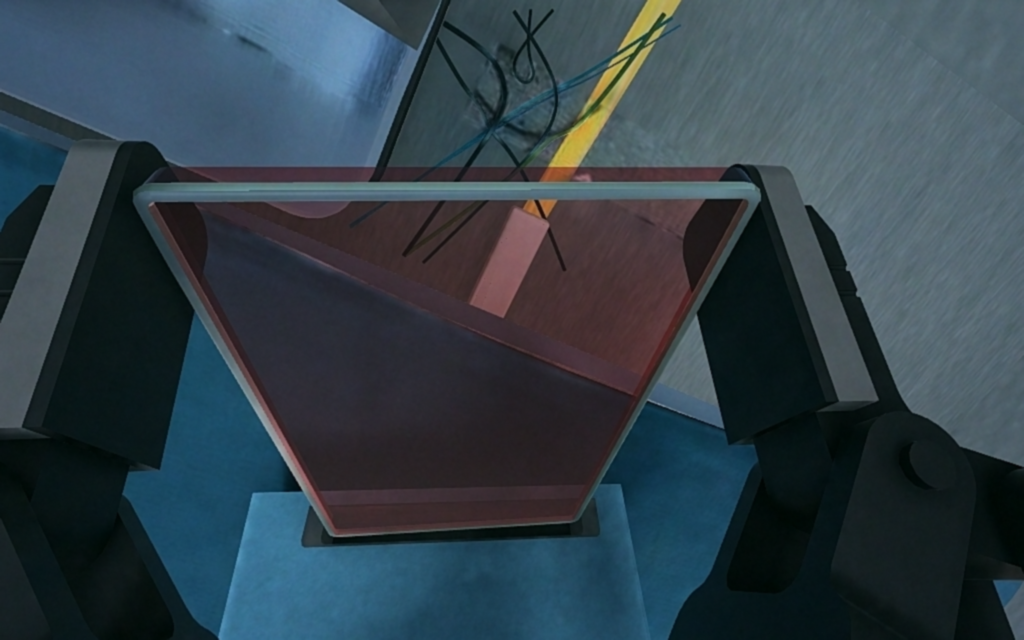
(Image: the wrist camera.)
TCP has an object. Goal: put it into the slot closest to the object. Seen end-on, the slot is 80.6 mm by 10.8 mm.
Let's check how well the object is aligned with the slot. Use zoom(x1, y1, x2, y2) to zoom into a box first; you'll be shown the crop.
zoom(190, 70, 760, 640)
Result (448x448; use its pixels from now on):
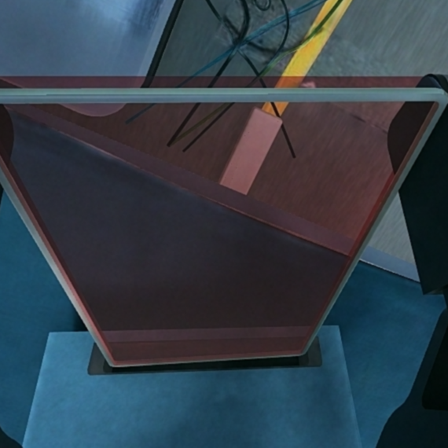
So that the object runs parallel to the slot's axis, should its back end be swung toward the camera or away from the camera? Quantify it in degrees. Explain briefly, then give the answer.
Leading end at (211, 354)
50 mm back along its center line: (212, 294)
If it were straight, that would be at (216, 304)
The difference has a component of 9.7 px away from the camera
At about 3.19 px/mm, that's 9.7 / 3.19 = 3.0 mm
Its back end leans asin(3.0 / 50) = 3° that way, so its leading end points toward the camera
So: Toward, 3 deg
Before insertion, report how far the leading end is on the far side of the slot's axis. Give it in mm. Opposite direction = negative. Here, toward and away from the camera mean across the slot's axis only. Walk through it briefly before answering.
Leading end at (211, 354), slot at (209, 354)
Gap along the axis ≈ 2.5 mm
Pushed straight in, it lands at (210, 356)
Its miss has a component of 1.8 px toward the camera
Scale that way ≈ 2.6 px/mm
Offset = 1.8 / 2.6 = 0.7 mm
So: -0.7
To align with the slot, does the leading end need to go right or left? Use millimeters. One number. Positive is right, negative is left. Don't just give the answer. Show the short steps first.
Leading end at (211, 354), slot at (209, 354)
Gap along the axis ≈ 2.5 mm
Pushed straight in, it lands at (210, 356)
Its miss has a component of 1.8 px right
Scale that way ≈ 2.52 px/mm
Offset = 1.8 / 2.52 = 0.7 mm
So: -0.7
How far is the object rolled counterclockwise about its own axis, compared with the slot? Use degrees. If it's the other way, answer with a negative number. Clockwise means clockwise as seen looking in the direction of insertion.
1
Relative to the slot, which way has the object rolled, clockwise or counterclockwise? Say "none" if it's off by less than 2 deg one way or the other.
none
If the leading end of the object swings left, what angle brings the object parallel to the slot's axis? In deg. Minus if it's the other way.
2
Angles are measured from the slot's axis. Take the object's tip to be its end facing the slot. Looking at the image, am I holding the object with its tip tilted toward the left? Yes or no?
No
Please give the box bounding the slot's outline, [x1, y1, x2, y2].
[102, 338, 309, 372]
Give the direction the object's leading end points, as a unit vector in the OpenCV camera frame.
[-0.09, 0.66, 0.75]
